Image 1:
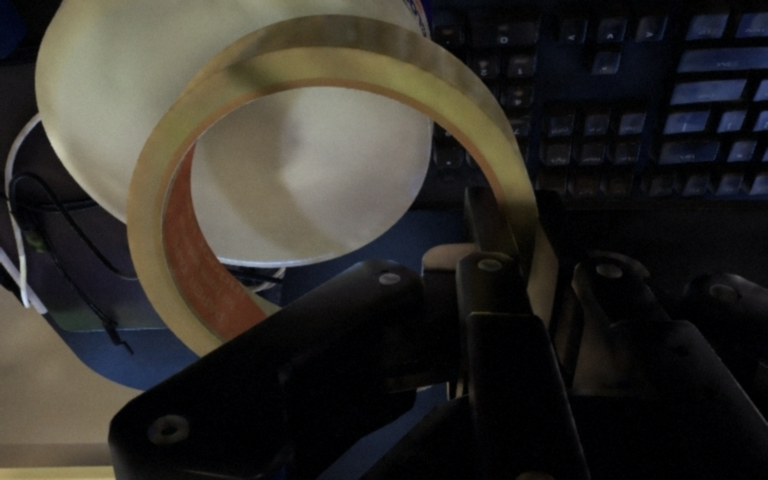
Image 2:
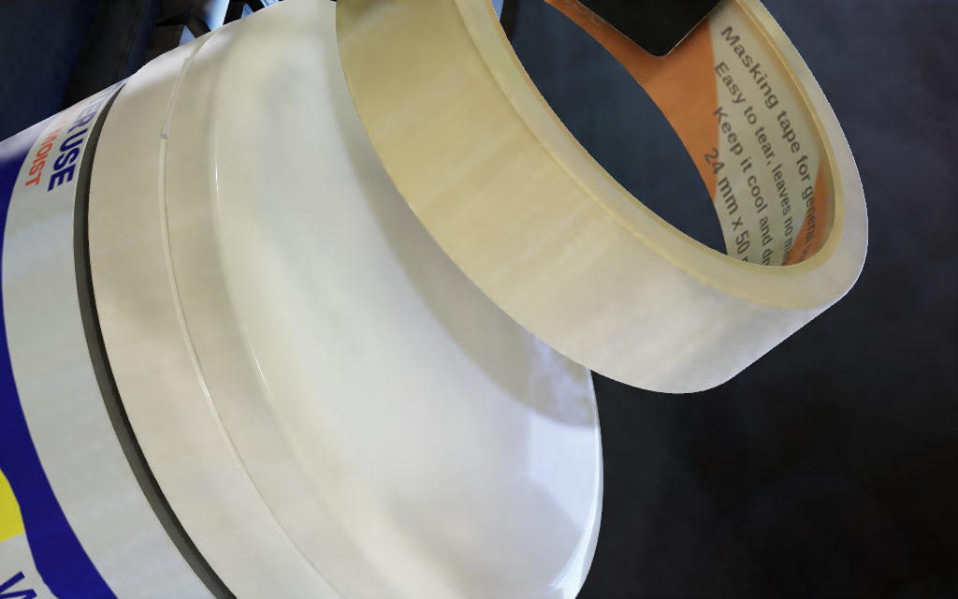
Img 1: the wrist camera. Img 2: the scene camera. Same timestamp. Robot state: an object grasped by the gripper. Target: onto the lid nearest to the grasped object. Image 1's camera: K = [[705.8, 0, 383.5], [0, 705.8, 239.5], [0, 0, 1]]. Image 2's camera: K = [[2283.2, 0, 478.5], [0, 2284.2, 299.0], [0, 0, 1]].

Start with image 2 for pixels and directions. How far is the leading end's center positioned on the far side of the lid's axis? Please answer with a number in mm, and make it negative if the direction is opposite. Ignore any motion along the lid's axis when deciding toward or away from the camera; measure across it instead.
26.8
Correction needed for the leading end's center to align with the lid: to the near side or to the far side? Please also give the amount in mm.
near side, 26.8 mm
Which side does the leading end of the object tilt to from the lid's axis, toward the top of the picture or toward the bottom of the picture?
down
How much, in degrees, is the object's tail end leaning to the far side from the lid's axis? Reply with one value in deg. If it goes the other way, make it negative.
-8
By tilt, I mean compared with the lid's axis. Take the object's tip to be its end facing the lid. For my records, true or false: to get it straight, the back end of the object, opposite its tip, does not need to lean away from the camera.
False
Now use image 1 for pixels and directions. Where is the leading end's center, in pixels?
(341, 199)
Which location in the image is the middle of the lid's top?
(234, 152)
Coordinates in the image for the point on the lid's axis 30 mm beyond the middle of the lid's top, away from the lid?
(211, 234)
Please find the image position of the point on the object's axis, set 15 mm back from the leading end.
(336, 229)
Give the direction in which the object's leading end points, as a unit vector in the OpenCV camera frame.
[0.03, -0.52, 0.86]
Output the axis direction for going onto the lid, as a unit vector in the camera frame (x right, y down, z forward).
[0.05, -0.74, 0.67]
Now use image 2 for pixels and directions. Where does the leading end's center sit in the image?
(558, 152)
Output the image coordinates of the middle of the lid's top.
(451, 293)
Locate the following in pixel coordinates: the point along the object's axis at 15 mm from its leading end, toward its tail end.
(620, 99)
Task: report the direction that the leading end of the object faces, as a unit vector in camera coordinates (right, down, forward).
[-0.64, 0.54, 0.55]
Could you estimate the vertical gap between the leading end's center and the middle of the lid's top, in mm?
14.9 mm
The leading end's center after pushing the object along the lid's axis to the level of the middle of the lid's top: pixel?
(483, 185)
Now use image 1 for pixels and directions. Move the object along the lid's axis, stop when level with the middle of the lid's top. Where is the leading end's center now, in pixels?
(346, 161)
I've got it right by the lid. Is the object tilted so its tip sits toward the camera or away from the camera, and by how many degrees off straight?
Tip away from the camera, 16°
